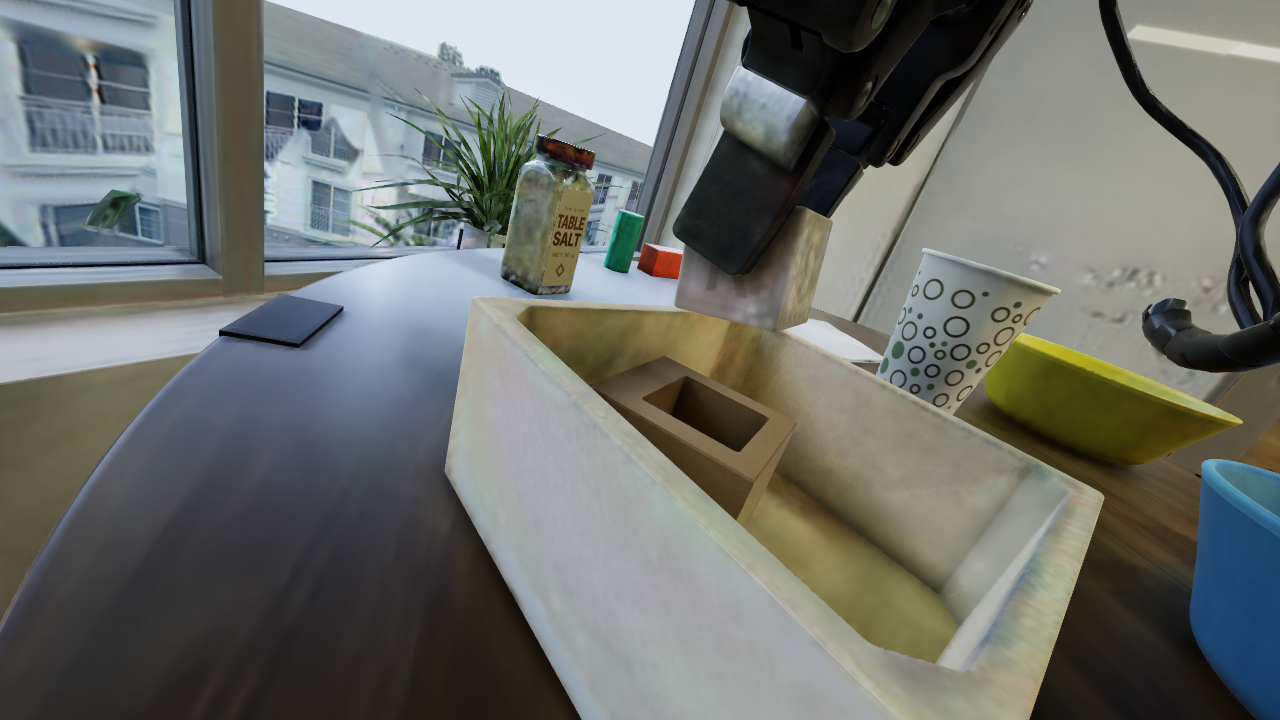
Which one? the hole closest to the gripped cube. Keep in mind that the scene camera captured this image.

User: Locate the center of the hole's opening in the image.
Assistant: (708, 409)
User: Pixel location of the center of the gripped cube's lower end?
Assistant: (742, 315)
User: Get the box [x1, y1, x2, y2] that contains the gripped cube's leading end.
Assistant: [671, 302, 807, 333]
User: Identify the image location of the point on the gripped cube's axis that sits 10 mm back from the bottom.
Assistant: (749, 281)
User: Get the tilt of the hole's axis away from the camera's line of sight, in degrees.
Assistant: 66
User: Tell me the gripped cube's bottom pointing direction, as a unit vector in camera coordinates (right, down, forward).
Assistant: [-0.15, 0.95, 0.27]
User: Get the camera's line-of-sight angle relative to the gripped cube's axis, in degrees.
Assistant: 82
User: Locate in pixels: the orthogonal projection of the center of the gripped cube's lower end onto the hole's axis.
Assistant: (745, 317)
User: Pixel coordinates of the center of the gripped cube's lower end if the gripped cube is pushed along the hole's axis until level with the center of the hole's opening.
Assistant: (706, 406)
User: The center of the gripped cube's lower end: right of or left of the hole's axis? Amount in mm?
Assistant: 1.0 mm left
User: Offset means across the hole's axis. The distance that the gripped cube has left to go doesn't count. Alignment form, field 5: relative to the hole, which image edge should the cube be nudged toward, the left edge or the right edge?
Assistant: Right edge
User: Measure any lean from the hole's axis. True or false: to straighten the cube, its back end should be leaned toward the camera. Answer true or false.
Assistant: true
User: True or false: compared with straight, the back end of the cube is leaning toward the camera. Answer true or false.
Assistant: false
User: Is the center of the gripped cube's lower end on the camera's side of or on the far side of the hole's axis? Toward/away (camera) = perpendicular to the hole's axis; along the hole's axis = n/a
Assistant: far side
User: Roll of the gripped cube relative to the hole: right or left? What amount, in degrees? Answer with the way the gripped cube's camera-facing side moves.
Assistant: 4° left
